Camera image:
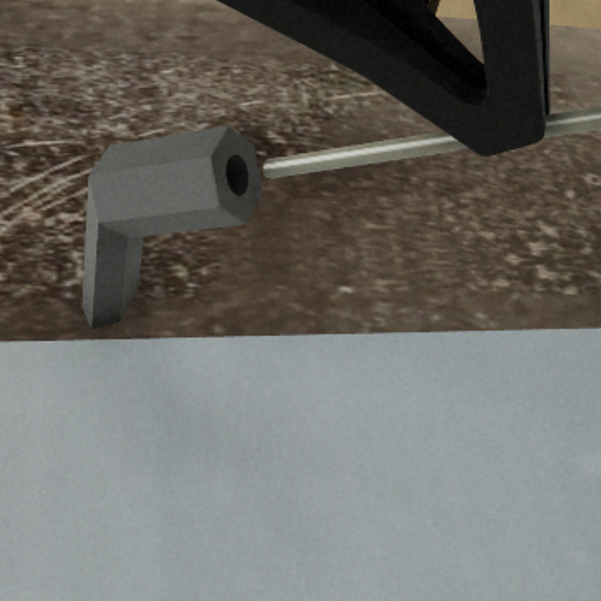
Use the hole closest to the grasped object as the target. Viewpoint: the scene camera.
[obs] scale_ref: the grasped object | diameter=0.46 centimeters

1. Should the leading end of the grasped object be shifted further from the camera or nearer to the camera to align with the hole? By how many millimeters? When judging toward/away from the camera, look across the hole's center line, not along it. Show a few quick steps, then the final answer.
Leading end at [266, 169], hole at [237, 175]
Gap along the axis ≈ 4.7 mm
Pushed straight in, it lands at [249, 171]
Its miss has a component of 12.0 px further from the camera
Scale that way ≈ 2.21 px/mm
Offset = 12.0 / 2.21 = 5.4 mm
=> 5.4 mm nearer

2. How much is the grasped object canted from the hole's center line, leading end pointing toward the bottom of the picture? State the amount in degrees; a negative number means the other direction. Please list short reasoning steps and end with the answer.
Leading end at [266, 169]
50 mm back along its center line: [467, 138]
If it were straight, that would be at [467, 140]
The difference has a component of 1.8 px toward the top of the picture
At about 4.7 px/mm, that's 1.8 / 4.7 = 0.4 mm
Its back end leans asin(0.4 / 50) = 0° that way
=> 0

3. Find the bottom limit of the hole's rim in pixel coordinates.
[240, 196]

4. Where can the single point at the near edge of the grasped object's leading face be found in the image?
[261, 169]

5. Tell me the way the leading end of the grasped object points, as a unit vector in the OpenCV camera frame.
[-0.86, 0.10, 0.50]

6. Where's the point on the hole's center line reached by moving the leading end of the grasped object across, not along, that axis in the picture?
[254, 172]
